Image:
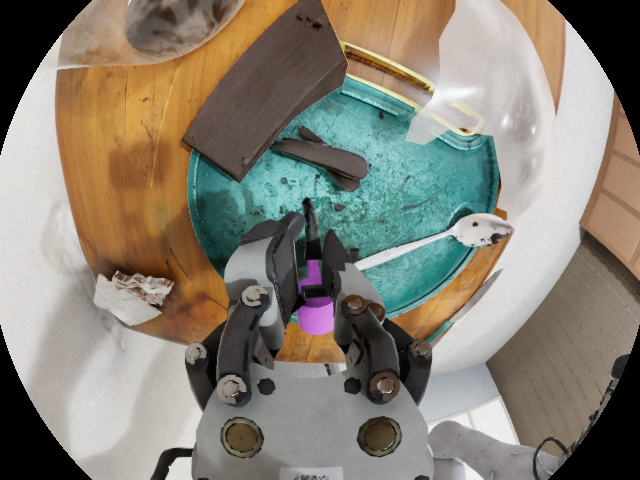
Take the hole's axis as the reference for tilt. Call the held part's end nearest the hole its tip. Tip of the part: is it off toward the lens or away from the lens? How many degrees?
Away from the lens, 6°
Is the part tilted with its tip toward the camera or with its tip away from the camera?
It's tilted 6° with its tip away from the camera.
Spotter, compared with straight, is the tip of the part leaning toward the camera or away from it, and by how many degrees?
Away from the camera, 6°
